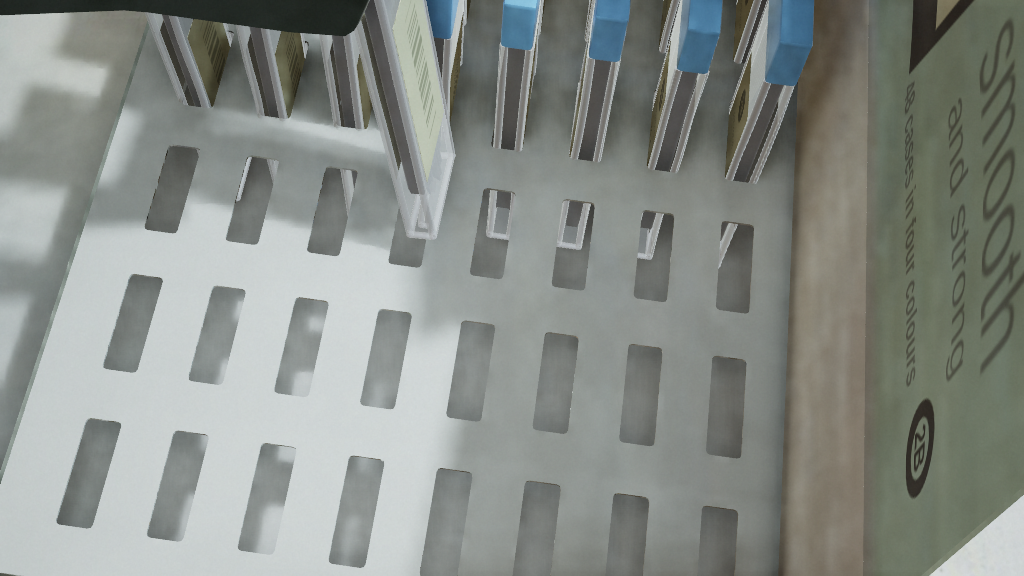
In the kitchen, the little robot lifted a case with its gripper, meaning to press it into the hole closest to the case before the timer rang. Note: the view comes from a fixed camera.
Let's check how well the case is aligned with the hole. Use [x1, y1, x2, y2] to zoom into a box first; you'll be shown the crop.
[280, 0, 650, 370]
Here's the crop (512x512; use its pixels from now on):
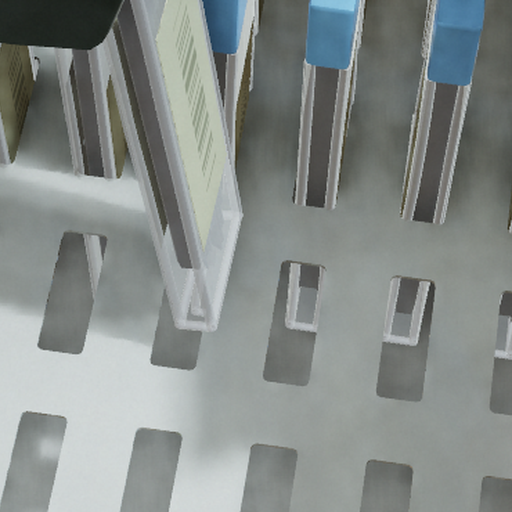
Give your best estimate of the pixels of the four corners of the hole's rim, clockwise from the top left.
(172, 243), (218, 250), (195, 372), (147, 365)
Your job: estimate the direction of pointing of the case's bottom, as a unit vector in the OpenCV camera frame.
[0.08, 0.51, 0.86]
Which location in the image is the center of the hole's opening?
(183, 306)
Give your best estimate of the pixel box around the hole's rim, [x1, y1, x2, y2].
[147, 243, 218, 372]
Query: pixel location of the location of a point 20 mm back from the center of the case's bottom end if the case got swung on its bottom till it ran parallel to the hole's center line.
(208, 181)
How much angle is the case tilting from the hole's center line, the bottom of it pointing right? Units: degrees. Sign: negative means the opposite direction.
7
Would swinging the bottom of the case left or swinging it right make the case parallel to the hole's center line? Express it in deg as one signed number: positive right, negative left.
-7
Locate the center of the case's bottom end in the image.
(210, 271)
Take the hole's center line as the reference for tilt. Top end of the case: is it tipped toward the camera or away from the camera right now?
away
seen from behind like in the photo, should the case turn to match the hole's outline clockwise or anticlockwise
anticlockwise
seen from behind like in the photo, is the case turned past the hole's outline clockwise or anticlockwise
clockwise
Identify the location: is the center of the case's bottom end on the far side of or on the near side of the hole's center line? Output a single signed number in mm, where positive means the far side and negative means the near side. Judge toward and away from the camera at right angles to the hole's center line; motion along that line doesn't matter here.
2
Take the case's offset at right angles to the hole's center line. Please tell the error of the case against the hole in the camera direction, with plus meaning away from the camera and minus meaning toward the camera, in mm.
+2 mm
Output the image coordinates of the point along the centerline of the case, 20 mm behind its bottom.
(187, 171)
